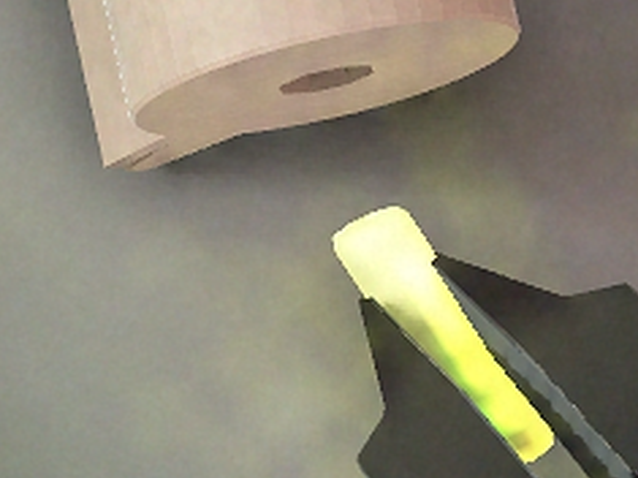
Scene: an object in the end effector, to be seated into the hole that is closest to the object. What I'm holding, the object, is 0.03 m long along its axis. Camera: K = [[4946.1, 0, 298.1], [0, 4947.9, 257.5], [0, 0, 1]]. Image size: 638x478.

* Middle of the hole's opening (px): [326, 79]
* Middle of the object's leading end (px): [360, 219]
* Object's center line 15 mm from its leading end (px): [440, 341]
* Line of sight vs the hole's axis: 78°
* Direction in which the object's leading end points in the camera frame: [-0.55, -0.83, -0.07]
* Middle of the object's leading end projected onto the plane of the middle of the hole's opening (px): [325, 67]
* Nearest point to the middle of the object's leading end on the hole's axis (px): [360, 230]
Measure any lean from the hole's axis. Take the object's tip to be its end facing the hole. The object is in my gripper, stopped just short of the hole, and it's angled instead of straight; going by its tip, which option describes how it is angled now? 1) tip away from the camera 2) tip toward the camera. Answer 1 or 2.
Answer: 2
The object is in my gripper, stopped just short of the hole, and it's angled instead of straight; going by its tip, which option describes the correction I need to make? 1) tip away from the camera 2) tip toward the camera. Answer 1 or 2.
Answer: 1
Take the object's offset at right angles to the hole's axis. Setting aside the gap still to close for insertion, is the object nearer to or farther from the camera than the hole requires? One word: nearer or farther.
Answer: nearer
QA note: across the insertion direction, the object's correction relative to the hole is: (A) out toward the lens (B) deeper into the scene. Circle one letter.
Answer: B
